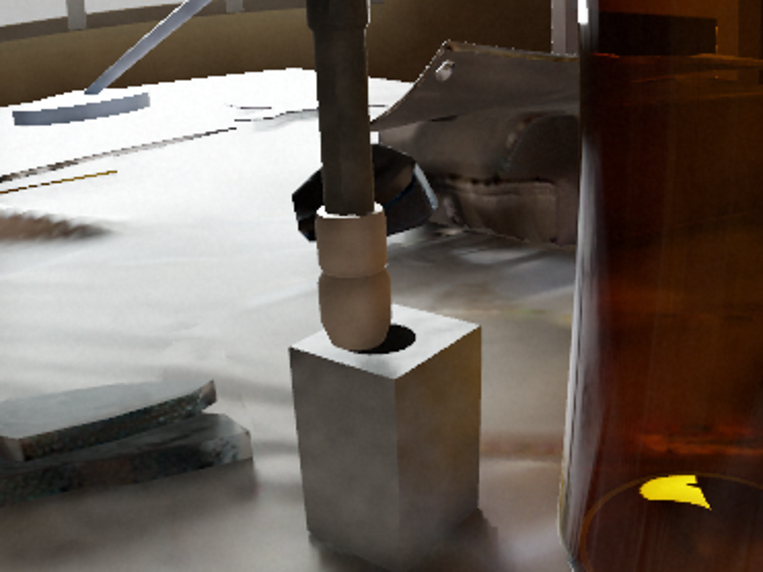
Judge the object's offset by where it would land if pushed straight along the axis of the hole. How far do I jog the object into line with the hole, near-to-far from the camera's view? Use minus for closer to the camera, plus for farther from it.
+6 mm
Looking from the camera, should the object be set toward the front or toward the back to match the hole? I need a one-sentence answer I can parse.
It should be set toward the back.
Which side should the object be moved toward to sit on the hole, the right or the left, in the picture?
right
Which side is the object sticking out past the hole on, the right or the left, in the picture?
left
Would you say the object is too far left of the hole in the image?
Yes
